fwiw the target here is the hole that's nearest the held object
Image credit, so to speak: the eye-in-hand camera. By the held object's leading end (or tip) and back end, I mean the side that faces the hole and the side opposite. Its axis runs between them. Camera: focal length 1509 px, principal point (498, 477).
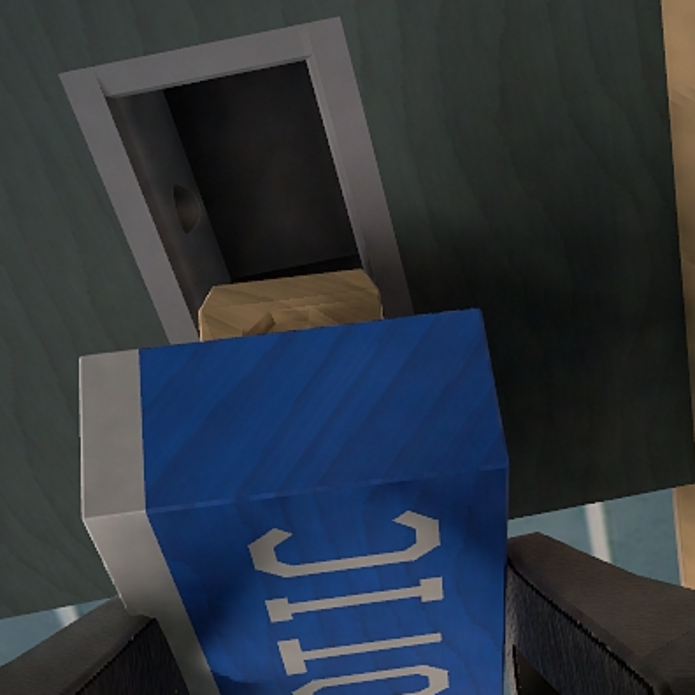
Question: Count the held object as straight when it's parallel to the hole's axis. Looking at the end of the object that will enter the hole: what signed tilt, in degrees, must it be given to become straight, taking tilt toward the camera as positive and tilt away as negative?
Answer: -13°

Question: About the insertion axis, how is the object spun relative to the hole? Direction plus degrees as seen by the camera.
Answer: CW 7°

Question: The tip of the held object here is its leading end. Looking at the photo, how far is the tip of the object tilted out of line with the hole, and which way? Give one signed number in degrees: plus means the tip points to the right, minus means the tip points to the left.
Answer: -2°

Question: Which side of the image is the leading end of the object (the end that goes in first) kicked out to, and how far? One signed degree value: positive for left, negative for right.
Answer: 2°

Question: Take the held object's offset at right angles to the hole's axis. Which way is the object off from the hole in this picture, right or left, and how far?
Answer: Right, 3.8 mm

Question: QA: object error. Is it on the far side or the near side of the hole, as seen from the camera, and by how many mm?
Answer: Far side, 12.9 mm
